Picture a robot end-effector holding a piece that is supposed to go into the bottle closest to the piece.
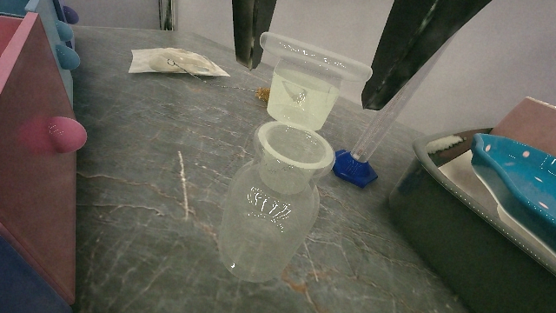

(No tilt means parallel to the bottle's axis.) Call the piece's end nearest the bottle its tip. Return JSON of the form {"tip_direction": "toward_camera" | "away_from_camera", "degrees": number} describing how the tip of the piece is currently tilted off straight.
{"tip_direction": "toward_camera", "degrees": 4}
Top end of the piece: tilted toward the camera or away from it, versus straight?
Away
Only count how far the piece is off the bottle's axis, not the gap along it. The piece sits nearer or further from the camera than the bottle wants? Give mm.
Further, 2 mm.
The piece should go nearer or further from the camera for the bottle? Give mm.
Nearer, 2 mm.
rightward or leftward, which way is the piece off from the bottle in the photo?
leftward
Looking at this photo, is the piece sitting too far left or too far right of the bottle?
It's sitting too far left.
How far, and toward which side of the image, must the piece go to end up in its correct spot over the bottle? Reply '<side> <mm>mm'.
right 4mm
